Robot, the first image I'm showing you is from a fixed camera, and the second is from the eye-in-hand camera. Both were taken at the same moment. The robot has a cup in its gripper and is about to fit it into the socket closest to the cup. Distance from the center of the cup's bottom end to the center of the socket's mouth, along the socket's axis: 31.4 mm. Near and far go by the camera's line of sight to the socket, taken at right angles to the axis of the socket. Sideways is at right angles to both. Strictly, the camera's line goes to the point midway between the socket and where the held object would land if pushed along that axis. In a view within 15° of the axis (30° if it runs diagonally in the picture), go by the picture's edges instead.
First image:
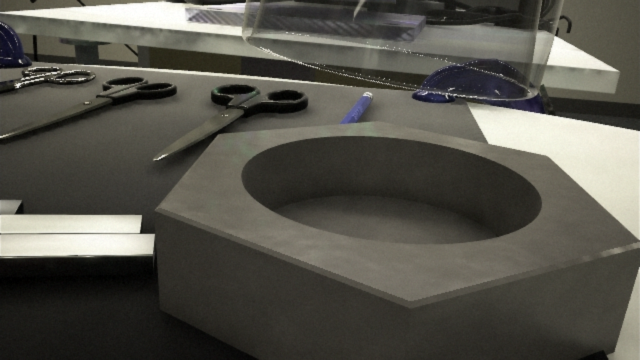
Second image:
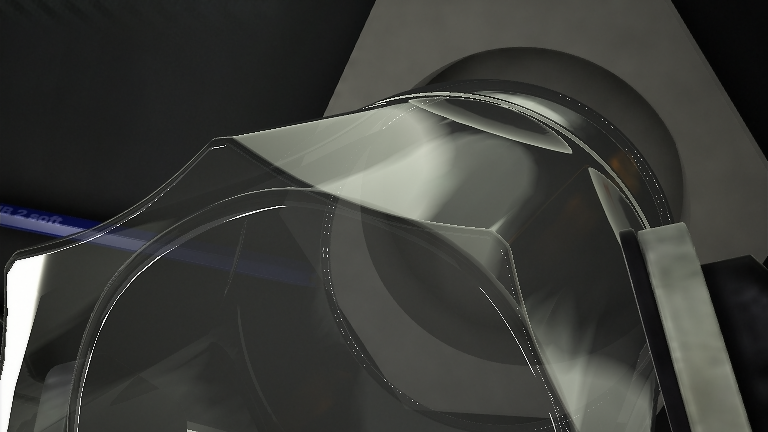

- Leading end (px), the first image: [387, 62]
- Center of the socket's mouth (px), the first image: [387, 176]
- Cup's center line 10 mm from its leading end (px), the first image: [395, 23]
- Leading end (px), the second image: [489, 261]
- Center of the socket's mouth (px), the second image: [517, 213]
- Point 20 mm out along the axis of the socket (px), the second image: [507, 233]
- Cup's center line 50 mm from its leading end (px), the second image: [439, 314]
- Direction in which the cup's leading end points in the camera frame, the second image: [0.28, -0.12, 0.95]
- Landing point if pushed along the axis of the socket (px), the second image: [507, 225]
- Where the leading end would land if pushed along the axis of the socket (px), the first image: [376, 173]

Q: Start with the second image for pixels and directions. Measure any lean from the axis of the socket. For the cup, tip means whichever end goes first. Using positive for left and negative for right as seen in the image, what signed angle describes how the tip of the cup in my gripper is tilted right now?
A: -4°

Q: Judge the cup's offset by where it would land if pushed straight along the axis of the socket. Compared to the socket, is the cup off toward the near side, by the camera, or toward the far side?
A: Toward the far side, 3.9 mm.

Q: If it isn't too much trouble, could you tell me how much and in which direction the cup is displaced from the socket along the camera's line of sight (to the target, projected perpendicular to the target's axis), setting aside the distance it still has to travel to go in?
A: 3.9 mm away from the camera

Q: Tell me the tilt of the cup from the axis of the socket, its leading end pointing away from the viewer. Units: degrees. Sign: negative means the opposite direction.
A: +6

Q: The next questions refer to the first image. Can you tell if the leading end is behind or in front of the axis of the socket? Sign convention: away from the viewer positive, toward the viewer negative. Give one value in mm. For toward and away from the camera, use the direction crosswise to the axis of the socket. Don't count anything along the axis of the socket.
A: +2.3

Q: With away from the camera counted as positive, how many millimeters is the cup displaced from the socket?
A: 2.3 mm
